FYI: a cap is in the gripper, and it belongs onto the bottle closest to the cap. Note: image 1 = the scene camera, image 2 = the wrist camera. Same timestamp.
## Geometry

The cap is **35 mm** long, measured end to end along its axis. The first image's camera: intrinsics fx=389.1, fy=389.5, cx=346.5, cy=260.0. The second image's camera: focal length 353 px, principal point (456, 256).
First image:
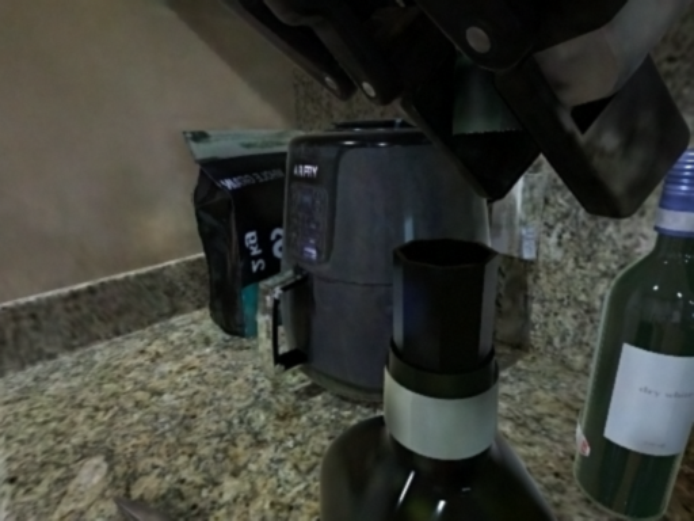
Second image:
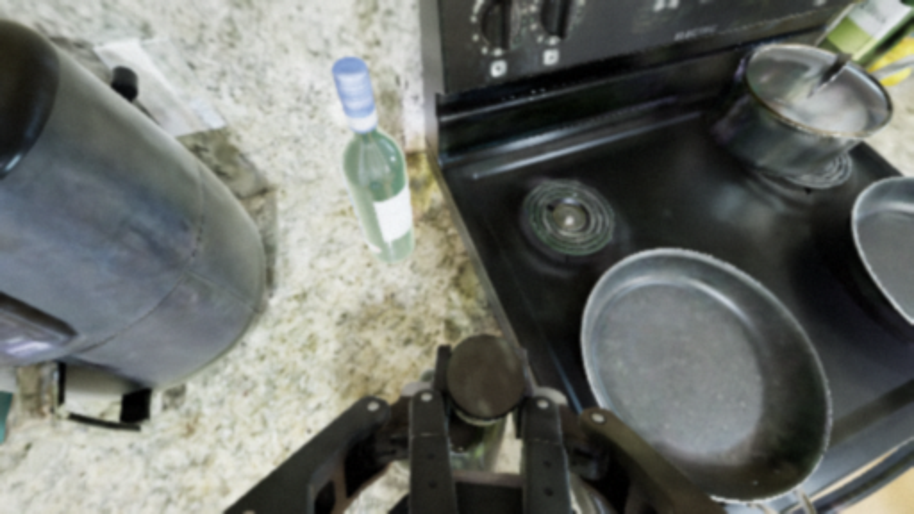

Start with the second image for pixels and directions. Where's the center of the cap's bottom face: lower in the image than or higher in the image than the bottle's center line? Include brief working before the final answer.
Leading end at (480, 388), bottle at (461, 424)
Gap along the axis ≈ 27.4 mm
Pushed straight on, it lands at (475, 394)
Its miss has a component of 30.7 px up in the image
Scale that way ≈ 2.1 px/mm
Offset = 30.7 / 2.1 = 14.6 mm
Answer: higher

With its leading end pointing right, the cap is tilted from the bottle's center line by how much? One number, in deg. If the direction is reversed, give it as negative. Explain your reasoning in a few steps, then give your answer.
Leading end at (480, 388)
30 mm back along its center line: (484, 376)
If it were straight, that would be at (489, 378)
The difference has a component of 4.2 px left
At about 2.61 px/mm, that's 4.2 / 2.61 = 1.6 mm
Its rear end leans asin(1.6 / 30) = 3° that way, so its leading end points right
Answer: +3

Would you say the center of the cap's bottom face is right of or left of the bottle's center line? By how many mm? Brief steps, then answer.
Leading end at (480, 388), bottle at (461, 424)
Gap along the axis ≈ 27.4 mm
Pushed straight on, it lands at (475, 394)
Its miss has a component of 14.5 px right
Scale that way ≈ 1.93 px/mm
Offset = 14.5 / 1.93 = 7.5 mm
Answer: right, 7.5 mm

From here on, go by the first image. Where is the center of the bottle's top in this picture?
(444, 251)

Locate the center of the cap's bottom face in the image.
(525, 131)

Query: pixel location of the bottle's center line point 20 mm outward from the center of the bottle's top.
(447, 168)

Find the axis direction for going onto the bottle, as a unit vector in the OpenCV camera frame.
[0.05, 0.94, 0.33]

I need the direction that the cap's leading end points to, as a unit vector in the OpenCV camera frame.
[0.04, 0.96, 0.27]

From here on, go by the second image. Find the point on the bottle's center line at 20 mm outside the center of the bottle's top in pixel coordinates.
(463, 423)

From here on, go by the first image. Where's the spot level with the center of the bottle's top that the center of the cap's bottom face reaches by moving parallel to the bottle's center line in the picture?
(513, 250)
